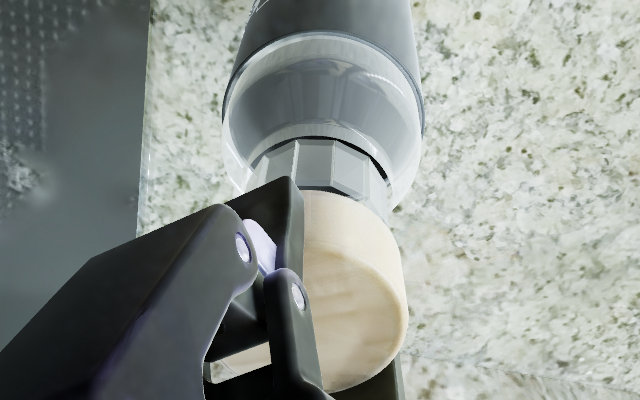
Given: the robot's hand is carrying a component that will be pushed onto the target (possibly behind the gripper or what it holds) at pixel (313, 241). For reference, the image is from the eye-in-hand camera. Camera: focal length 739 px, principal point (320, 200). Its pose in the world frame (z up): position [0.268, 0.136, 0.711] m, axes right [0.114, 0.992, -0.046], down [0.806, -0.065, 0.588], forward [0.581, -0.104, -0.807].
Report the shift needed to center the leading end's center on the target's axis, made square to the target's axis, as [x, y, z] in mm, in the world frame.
[3.6, 0.8, 0.0]

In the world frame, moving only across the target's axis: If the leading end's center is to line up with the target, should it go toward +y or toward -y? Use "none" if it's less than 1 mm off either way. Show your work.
Move to the right ≈ 1.4 mm, along [0.19, 0.98, 0.00]
Move away from the viewer ≈ 3.4 mm, along [0.98, -0.19, 0.00]
y: 1.4 × 0.98 + 3.4 × -0.19 = 0.7 mm
=> none

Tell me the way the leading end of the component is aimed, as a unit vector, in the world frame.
[0.03, -0.05, -1.00]

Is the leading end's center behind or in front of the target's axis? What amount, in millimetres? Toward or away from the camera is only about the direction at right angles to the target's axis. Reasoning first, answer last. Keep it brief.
Leading end at (306, 266), target at (313, 241)
Gap along the axis ≈ 15.1 mm
Pushed straight on, it lands at (309, 231)
Its miss has a component of 9.5 px toward the viewer
Scale that way ≈ 2.77 px/mm
Offset = 9.5 / 2.77 = 3.4 mm
=> in front, 3.4 mm

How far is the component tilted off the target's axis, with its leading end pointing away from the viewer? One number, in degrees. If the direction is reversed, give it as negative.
2

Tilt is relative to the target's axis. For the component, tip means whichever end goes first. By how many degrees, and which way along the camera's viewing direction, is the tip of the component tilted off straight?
2° away from the camera

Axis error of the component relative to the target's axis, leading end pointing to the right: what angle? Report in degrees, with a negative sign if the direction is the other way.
-3

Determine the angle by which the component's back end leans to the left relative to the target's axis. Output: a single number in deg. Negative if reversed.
-3

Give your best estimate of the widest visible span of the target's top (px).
151 px

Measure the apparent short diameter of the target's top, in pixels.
117 px

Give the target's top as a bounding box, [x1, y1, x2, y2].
[238, 179, 388, 296]

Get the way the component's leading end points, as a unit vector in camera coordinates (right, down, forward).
[0.00, -0.56, 0.83]

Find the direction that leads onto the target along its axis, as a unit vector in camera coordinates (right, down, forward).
[0.05, -0.59, 0.81]

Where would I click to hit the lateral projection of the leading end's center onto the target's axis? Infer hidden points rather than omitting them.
(310, 277)
